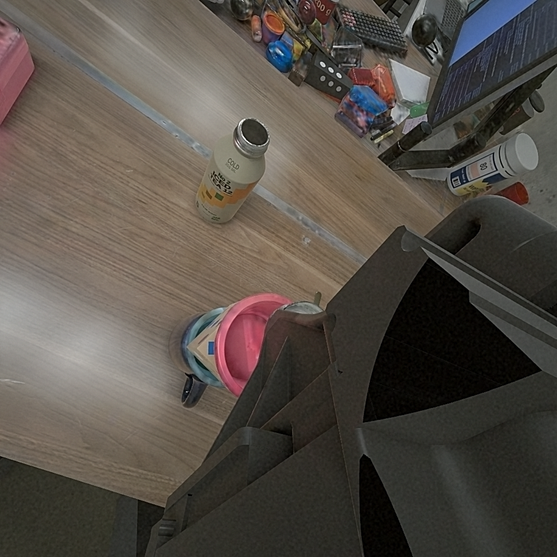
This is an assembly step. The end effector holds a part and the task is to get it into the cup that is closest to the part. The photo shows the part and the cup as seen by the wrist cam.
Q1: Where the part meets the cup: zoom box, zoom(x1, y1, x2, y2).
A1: zoom(160, 250, 350, 440)
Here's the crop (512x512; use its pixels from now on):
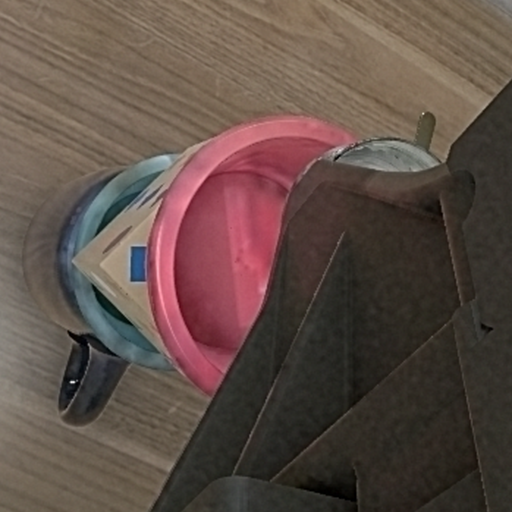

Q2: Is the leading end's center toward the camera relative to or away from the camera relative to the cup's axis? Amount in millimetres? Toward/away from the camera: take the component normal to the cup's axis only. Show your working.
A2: Leading end at (357, 231), cup at (297, 261)
Gap along the axis ≈ 24.9 mm
Pushed straight in, it lands at (309, 232)
Its miss has a component of 11.7 px away from the camera
Scale that way ≈ 3.8 px/mm
Offset = 11.7 / 3.8 = 3.1 mm
Final answer: away, 3.1 mm

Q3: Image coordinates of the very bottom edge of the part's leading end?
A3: (356, 321)

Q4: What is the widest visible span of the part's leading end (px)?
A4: 176 px

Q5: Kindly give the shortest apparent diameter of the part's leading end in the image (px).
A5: 153 px

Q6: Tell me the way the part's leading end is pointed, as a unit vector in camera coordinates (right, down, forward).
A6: [-0.41, 0.16, 0.90]

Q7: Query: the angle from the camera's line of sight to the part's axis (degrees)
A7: 27°

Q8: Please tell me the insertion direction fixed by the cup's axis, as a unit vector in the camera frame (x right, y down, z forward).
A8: [-0.42, 0.19, 0.88]

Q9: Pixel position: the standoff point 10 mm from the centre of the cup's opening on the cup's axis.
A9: (315, 262)
